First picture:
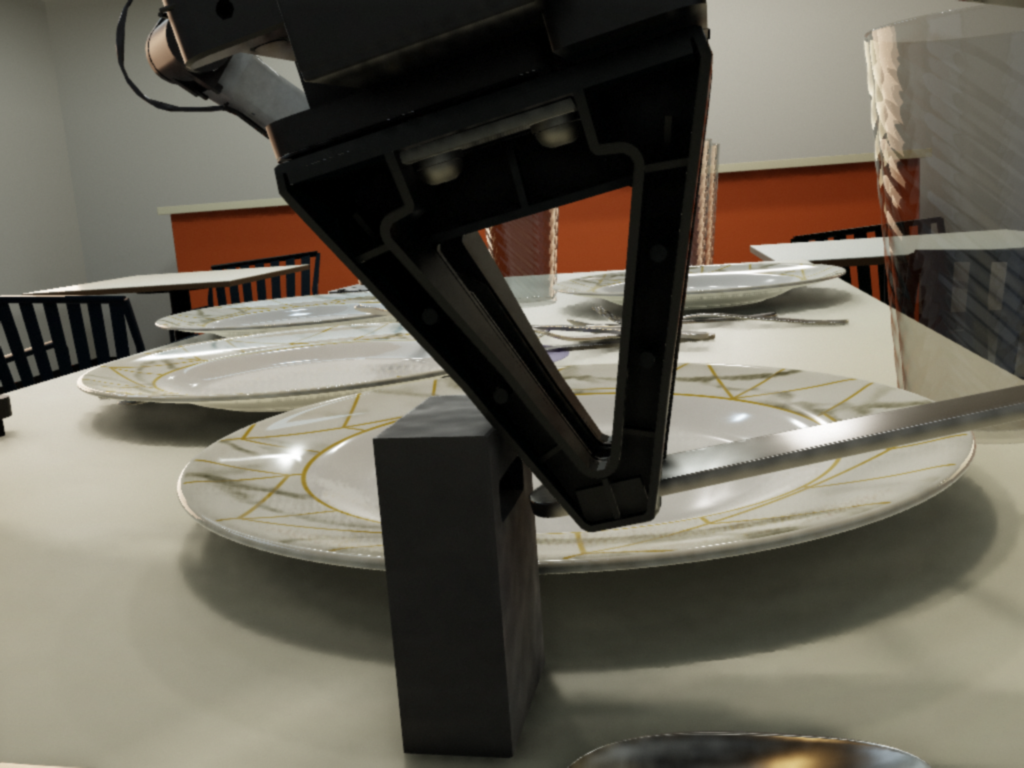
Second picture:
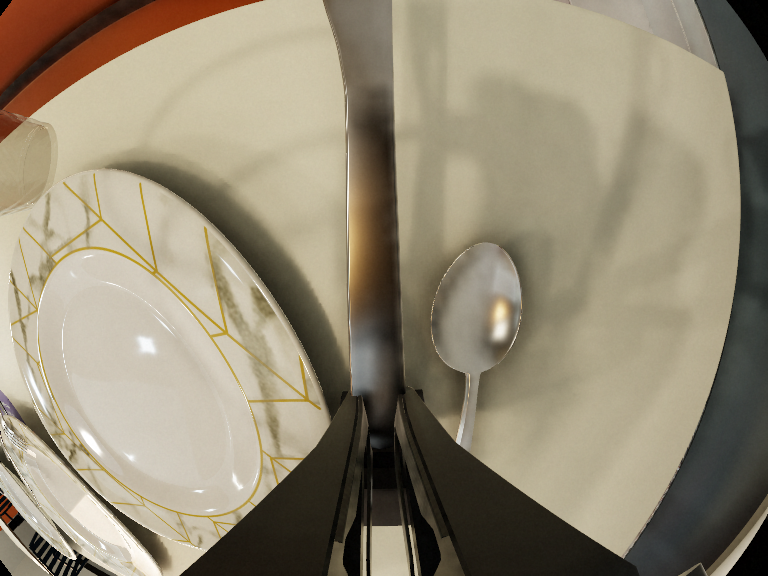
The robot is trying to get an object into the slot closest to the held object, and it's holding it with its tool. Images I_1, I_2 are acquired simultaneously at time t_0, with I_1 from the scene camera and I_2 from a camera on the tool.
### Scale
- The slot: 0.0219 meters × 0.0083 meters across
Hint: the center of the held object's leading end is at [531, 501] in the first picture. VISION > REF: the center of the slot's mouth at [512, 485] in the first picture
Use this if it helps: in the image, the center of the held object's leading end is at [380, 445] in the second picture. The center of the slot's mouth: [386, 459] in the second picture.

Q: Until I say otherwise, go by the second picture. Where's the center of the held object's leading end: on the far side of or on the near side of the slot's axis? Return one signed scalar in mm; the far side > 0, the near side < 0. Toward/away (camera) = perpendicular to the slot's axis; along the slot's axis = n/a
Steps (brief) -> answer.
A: The second picture: leading end at [380, 445], slot at [386, 459]
The first picture: leading end at [531, 501], slot at [512, 485]
Let g be the gap along the axis, d the offset away from the second picture's camera, and s the offset to the right in the second picture
s ≈ -1.7 mm
In the second picture it looks 4.9 mm out along the axis: 0.72 g + 0.69 d + 0.01 s = 4.9
In the first picture it looks 3.1 mm across the axis (down is positive): 0.95 d + 0.32 s = 3.1
Solving: g = 3.2 mm, d = 3.8 mm
Answer: +3.8
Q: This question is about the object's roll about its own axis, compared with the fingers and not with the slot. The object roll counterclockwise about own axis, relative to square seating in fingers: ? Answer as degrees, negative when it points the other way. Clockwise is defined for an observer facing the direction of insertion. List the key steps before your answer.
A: Across its leading end, its midline runs from [366, 446] to [395, 445]
Square in the fingers, that would run from [366, 446] to [395, 444]
So it's rolled about 1° clockwise
Answer: -1
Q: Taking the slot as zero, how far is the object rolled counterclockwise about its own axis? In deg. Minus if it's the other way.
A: +3
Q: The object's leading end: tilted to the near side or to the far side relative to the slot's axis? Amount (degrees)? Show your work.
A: If it were straight, the object would be seen about 49° from end-on
It's seen about 37° from end-on
Its rear end leans 49 - 37 = 12° to the near side, so its leading end points to the far side
Answer: far side, 12 degrees
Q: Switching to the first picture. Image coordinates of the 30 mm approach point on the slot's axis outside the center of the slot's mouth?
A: [674, 483]
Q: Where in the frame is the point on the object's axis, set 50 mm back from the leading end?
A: [799, 446]
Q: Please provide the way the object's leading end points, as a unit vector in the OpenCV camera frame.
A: [-0.94, 0.23, 0.24]
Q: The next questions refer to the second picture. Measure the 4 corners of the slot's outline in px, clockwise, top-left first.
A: [354, 452], [418, 450], [420, 466], [352, 468]
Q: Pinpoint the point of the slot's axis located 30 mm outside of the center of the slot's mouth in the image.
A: [383, 384]
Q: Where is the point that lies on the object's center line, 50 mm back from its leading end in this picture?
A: [374, 319]
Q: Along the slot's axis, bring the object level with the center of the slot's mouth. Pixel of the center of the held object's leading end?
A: [381, 452]
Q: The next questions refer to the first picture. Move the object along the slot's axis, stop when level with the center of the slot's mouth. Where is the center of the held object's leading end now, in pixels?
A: [515, 502]
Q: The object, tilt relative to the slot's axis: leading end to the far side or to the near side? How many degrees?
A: far side, 4 degrees
